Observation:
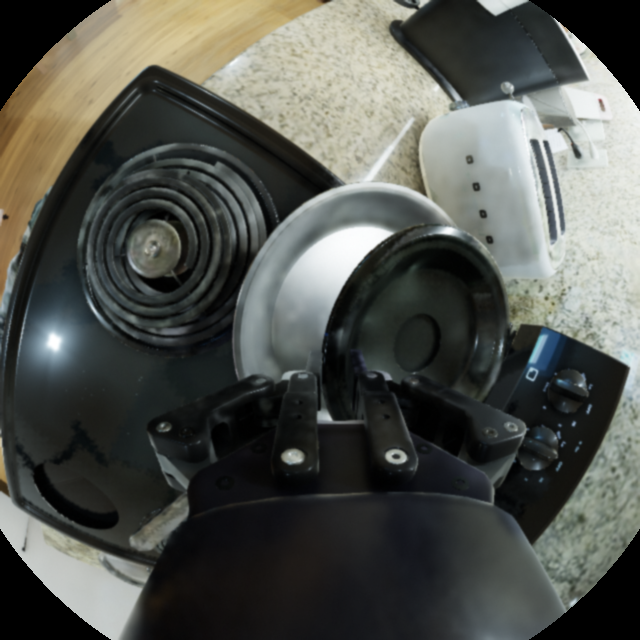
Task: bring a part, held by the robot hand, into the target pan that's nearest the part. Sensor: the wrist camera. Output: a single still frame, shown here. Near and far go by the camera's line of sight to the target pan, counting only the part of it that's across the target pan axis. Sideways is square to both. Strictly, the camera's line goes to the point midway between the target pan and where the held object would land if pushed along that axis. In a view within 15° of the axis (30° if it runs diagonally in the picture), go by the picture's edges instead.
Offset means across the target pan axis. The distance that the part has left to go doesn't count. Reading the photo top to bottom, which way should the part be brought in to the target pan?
Toward the bottom
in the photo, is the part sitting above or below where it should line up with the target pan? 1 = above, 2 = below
1
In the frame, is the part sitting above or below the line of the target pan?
Above
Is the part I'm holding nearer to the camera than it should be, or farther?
It's nearer than it should be.
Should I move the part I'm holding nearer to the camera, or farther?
I should move it farther.
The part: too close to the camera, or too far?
Too close
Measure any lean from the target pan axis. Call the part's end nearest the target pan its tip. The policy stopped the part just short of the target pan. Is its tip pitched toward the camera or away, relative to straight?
Its tip is pitched away from the camera.
